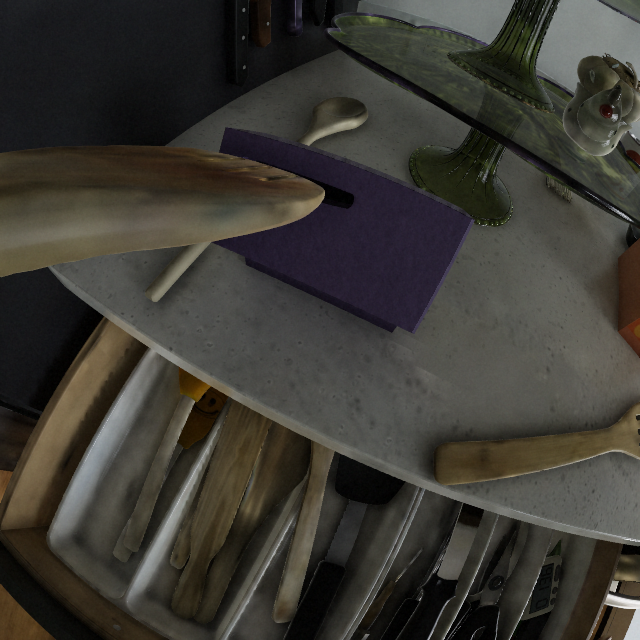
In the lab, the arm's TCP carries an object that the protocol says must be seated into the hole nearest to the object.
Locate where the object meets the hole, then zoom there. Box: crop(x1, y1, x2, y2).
crop(10, 0, 400, 390)
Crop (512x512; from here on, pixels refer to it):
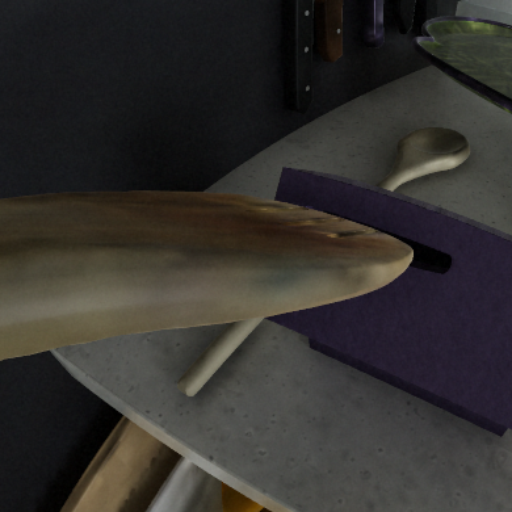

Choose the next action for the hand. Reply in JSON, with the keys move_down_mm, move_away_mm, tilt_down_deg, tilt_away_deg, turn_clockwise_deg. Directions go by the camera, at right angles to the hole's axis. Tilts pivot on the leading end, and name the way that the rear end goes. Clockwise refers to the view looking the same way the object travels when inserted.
{"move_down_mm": 5.0, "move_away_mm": -4.0, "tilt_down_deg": 0, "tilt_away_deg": 1, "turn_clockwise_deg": 0}
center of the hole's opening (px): [371, 240]
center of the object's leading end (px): [344, 224]
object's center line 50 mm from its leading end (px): [217, 234]
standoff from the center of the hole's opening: 7.6 mm
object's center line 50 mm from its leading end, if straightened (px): [214, 237]
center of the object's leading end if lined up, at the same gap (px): [360, 241]
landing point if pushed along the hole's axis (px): [356, 223]
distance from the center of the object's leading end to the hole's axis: 6.4 mm
